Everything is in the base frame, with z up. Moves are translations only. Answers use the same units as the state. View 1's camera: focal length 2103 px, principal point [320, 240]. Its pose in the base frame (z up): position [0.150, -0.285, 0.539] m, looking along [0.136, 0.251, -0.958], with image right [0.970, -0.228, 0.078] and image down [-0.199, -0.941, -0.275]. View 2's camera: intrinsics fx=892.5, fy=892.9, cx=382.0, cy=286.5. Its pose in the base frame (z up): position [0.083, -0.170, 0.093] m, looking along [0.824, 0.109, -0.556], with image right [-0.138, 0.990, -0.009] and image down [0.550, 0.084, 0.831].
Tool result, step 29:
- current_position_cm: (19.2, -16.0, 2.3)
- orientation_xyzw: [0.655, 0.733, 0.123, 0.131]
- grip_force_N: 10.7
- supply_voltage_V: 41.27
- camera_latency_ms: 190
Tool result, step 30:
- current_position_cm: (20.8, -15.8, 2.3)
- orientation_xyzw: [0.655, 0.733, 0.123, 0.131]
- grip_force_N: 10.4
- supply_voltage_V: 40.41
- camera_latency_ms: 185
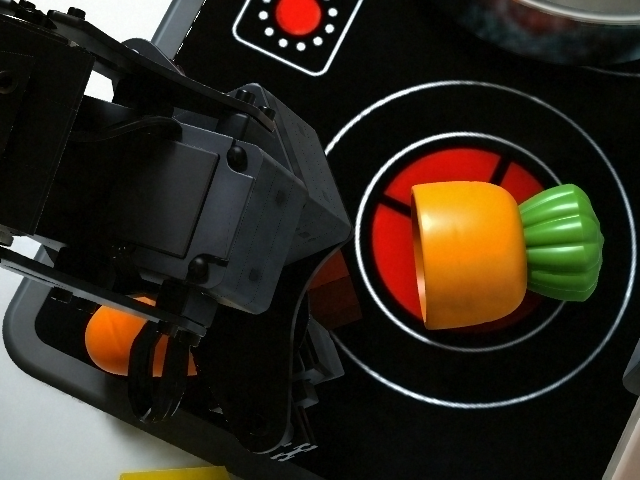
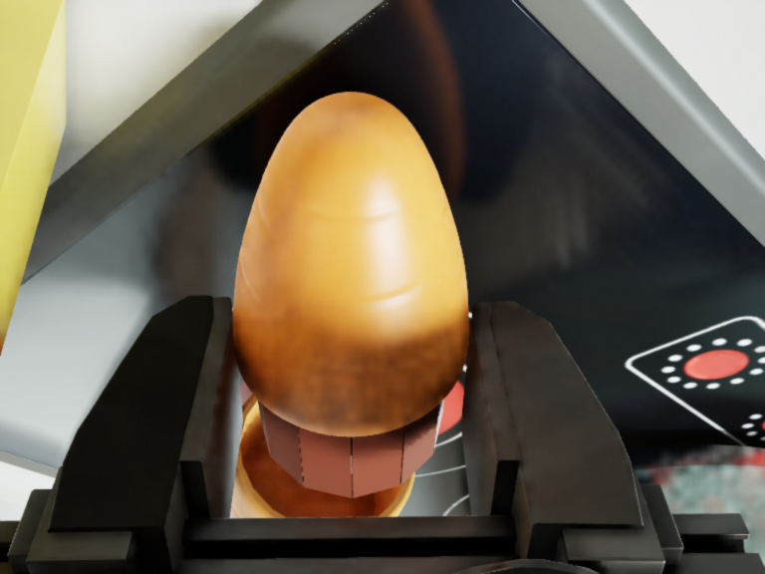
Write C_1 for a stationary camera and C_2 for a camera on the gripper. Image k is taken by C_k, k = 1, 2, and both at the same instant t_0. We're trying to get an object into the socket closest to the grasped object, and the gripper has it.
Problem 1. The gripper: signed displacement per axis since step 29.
(1.6, 0.2, 0.0)
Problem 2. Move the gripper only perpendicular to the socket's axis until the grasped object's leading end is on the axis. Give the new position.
(20.8, -15.8, 1.9)
